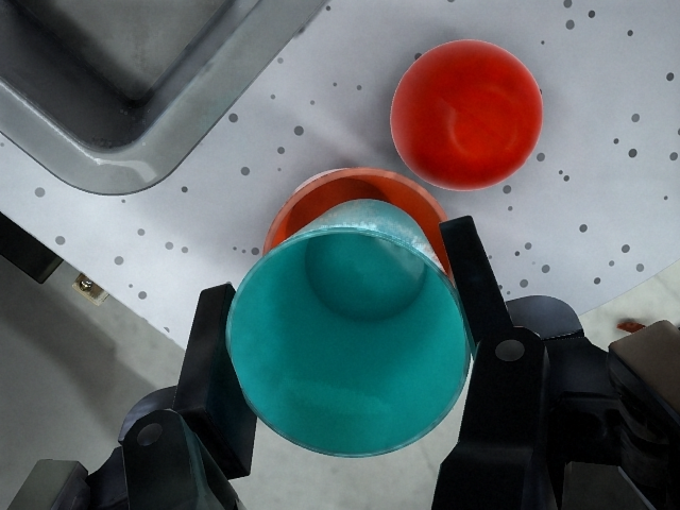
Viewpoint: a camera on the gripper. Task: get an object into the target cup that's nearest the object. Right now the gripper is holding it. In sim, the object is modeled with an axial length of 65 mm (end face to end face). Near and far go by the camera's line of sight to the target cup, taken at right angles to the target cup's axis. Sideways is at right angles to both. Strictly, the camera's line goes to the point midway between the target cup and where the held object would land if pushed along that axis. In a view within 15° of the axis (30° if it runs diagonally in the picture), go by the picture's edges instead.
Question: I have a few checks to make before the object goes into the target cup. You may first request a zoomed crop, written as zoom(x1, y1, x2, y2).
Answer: zoom(210, 70, 600, 460)
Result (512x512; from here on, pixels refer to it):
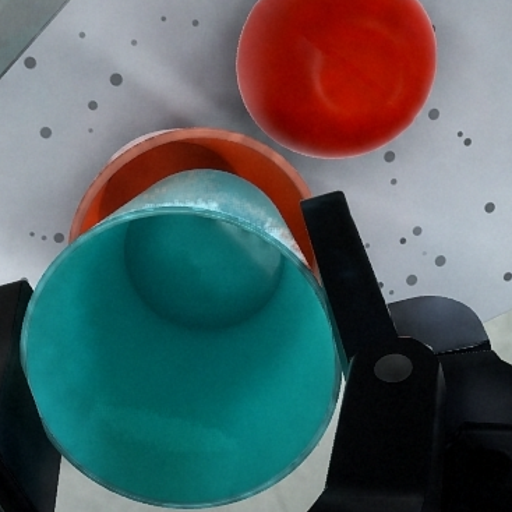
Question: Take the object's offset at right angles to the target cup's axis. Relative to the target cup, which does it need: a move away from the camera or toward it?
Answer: away
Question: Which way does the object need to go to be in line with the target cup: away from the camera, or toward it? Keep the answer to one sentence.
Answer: It needs to go away from the camera.
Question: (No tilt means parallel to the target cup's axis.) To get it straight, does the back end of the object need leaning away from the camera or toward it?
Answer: Away from the camera
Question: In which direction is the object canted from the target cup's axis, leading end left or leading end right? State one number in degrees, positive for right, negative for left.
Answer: 11
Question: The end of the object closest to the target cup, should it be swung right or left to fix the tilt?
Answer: It should be swung left.
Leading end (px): (204, 251)
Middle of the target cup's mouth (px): (198, 257)
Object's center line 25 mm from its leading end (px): (197, 285)
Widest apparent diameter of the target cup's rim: 242 px
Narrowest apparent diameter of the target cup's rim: 226 px
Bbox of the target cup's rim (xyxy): [77, 138, 315, 369]
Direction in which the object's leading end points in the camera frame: [0.09, -0.25, 0.96]
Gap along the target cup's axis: 4.0 mm
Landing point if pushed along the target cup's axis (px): (201, 246)
